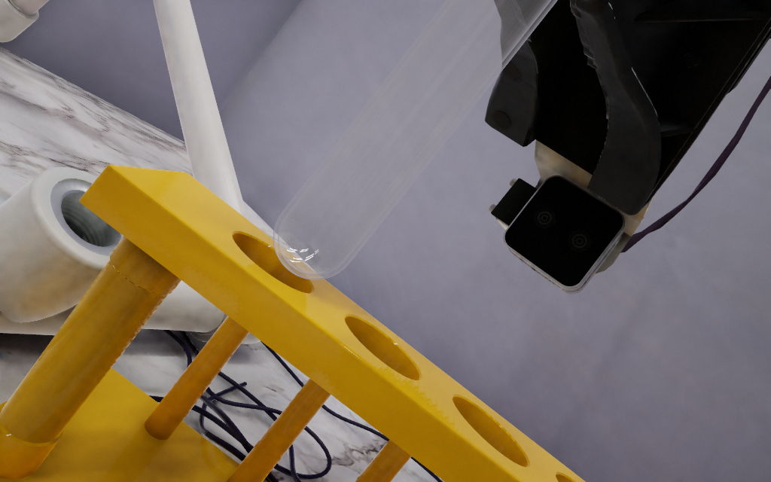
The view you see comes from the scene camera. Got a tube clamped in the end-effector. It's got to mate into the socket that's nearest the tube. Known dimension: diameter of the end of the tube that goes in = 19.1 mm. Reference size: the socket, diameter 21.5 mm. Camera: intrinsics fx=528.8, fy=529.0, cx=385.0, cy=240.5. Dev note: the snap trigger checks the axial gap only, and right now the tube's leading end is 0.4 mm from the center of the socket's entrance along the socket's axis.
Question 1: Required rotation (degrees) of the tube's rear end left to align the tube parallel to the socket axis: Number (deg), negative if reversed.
0
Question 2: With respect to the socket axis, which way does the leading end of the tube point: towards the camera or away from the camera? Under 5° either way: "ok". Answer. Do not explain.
ok
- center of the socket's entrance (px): (274, 261)
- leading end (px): (290, 270)
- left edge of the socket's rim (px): (234, 232)
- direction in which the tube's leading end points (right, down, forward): [-0.62, 0.78, 0.07]
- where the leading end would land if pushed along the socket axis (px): (289, 271)
